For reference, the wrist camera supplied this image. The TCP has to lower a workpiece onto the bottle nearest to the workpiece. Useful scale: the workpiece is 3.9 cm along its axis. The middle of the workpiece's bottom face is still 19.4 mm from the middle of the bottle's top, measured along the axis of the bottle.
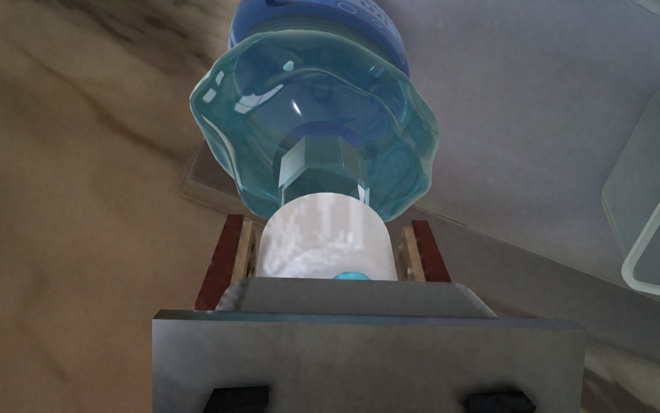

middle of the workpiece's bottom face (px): (325, 250)
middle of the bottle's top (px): (323, 204)
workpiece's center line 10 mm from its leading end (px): (326, 275)
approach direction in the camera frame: [-0.03, -0.46, 0.88]
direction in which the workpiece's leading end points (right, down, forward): [-0.02, -0.47, 0.88]
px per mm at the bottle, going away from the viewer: 3.4
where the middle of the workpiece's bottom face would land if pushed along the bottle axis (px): (323, 212)
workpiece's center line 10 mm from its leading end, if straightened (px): (326, 274)
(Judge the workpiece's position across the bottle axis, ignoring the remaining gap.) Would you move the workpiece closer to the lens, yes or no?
Yes
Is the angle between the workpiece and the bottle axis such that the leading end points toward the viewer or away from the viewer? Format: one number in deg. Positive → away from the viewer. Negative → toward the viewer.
0
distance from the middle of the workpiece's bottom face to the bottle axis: 2.1 mm
